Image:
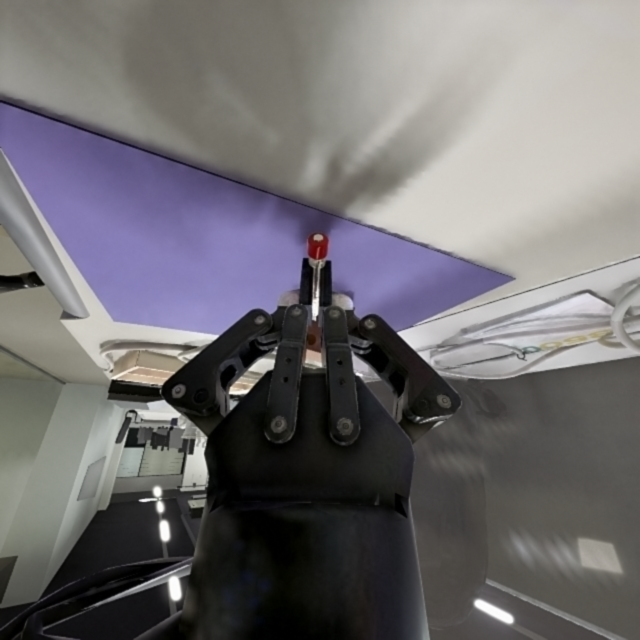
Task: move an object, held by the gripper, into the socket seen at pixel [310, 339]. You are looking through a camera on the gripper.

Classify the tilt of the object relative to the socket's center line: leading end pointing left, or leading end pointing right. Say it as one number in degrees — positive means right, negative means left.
-9.2
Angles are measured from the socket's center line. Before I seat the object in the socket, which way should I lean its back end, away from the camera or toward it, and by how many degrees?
Toward the camera, by 8.8 degrees.
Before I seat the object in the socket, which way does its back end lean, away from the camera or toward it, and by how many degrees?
Away from the camera, by 8.8 degrees.
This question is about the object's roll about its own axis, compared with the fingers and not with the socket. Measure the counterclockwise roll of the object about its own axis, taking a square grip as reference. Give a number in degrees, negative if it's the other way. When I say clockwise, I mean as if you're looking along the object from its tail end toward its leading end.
-17.4
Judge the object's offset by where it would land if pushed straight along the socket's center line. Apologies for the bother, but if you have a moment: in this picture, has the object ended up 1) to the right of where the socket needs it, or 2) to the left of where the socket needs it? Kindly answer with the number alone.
1
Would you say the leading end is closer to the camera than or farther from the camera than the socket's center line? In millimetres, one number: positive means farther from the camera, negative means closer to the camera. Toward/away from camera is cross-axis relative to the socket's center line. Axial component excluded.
6.1
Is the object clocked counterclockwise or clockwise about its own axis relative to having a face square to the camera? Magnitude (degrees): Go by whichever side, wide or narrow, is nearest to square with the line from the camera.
clockwise, 16.7°
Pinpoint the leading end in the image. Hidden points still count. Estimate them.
(314, 319)
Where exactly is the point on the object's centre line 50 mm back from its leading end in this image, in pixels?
(316, 276)
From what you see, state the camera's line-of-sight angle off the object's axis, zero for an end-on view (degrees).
33.6°
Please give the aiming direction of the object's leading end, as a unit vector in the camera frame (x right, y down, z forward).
[-0.05, 0.55, 0.83]
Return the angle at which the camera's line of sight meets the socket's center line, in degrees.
19.6°
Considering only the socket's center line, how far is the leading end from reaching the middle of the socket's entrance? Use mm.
Unclear at this size: about 12 to 37 mm. A closer look would settle it.
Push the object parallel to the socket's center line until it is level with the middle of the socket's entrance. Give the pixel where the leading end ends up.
(316, 331)
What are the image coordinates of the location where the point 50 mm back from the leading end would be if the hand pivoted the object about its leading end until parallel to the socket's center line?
(306, 288)
